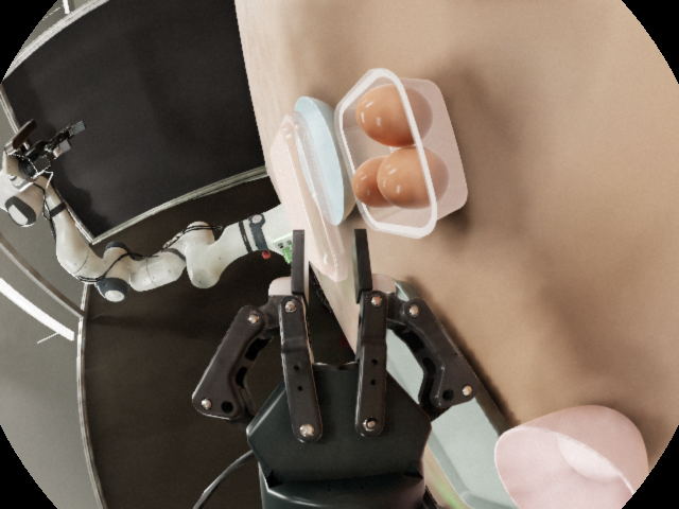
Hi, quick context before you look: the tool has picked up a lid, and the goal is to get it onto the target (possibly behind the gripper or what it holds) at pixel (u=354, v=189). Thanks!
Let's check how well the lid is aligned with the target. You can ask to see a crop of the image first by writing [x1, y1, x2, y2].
[180, 70, 430, 320]
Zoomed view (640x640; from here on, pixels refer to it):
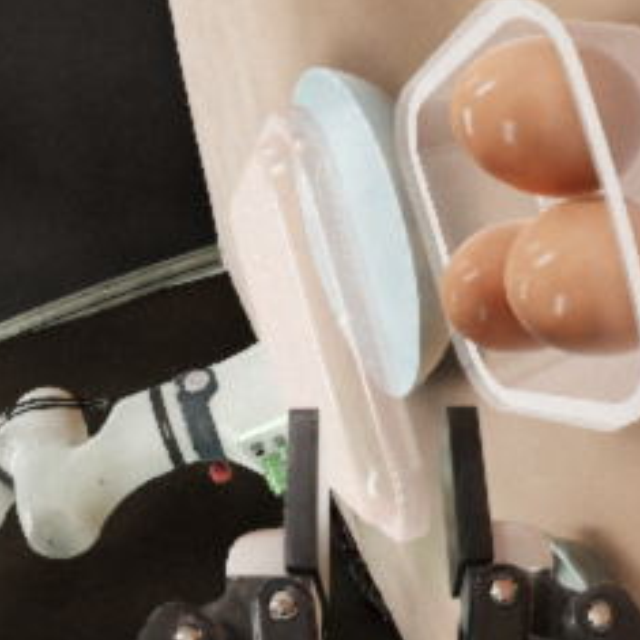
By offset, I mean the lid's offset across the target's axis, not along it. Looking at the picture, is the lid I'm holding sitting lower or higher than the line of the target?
higher
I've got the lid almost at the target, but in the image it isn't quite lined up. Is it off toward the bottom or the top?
top
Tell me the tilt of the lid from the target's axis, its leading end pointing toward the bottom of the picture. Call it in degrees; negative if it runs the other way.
0
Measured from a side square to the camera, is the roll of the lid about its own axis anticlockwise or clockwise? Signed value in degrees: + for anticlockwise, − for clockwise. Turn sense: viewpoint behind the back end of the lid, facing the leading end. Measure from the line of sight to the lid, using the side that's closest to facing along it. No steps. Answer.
-4
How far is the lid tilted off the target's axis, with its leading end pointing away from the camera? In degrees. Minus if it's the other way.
1
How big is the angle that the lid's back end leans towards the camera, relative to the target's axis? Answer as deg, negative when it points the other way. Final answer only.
1
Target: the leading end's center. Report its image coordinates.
(326, 325)
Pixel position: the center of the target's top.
(447, 305)
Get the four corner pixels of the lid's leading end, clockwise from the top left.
(311, 74), (449, 562), (338, 467), (252, 180)
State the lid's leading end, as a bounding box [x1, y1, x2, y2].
[252, 74, 449, 562]
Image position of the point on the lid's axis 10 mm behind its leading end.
(290, 336)
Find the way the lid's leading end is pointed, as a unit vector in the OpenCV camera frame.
[0.91, -0.34, 0.25]
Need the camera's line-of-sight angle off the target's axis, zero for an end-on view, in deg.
69°
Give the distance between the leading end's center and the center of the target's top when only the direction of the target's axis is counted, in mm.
34 mm
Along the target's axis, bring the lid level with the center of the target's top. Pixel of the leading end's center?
(442, 290)
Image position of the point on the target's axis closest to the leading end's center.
(332, 341)
